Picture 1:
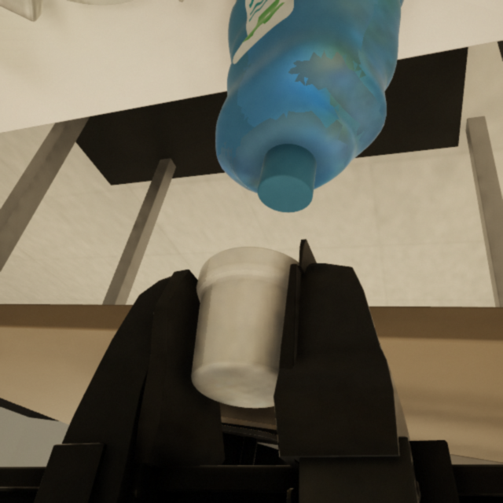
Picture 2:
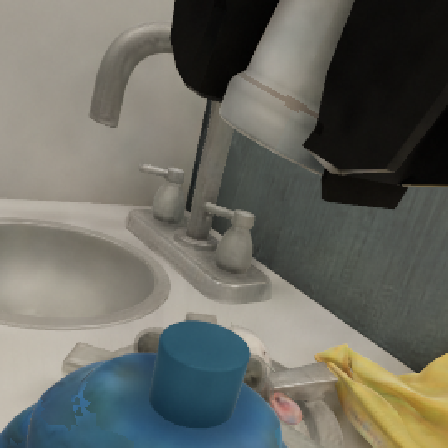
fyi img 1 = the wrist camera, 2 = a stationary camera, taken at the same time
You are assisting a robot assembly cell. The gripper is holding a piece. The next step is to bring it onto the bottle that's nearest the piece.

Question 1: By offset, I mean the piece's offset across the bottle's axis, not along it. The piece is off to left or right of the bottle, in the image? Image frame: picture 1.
Left
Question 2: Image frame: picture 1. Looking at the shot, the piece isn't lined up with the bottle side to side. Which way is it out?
Left
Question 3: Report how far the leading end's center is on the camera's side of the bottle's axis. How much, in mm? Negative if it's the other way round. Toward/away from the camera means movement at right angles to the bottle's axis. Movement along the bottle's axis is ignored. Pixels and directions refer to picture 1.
7
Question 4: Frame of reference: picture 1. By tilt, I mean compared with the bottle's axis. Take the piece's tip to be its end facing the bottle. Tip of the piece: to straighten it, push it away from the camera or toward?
Toward
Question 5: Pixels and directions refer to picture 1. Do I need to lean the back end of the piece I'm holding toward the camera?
No.
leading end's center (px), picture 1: [256, 283]
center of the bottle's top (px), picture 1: [284, 195]
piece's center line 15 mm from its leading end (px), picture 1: [247, 344]
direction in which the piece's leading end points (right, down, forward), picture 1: [0.11, -0.74, 0.66]
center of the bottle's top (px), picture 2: [206, 342]
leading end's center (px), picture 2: [295, 152]
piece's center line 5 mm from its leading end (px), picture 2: [310, 119]
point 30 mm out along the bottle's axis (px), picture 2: [251, 165]
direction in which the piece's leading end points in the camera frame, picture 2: [-0.43, 0.81, 0.41]
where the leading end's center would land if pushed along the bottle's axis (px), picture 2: [242, 334]
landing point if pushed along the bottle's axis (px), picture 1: [275, 175]
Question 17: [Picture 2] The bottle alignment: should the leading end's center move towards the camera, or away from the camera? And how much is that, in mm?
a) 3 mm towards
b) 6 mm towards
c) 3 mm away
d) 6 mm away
b
